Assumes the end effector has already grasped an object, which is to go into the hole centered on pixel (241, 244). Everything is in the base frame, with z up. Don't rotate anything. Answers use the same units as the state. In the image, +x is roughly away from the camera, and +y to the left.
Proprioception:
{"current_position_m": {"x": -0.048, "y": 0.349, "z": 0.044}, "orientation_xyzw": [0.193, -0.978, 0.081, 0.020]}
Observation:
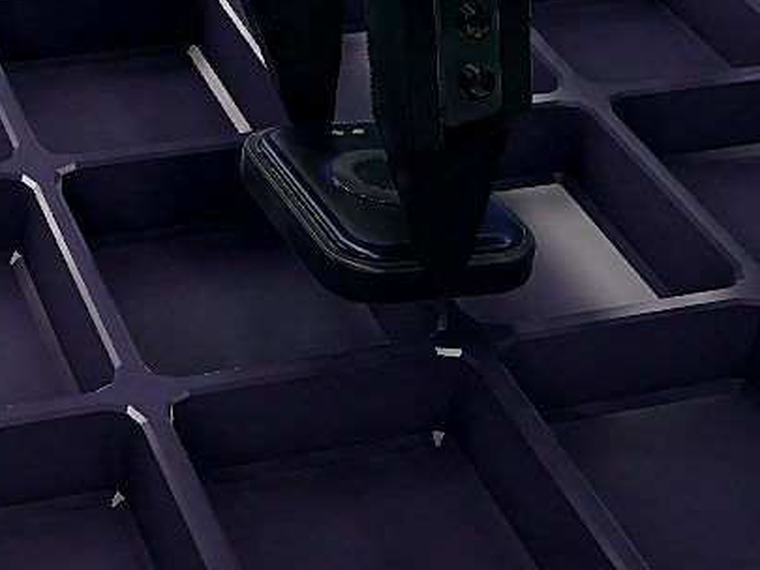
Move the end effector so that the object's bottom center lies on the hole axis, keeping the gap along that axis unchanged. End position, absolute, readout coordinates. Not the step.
{"x": -0.031, "y": 0.372, "z": 0.044}
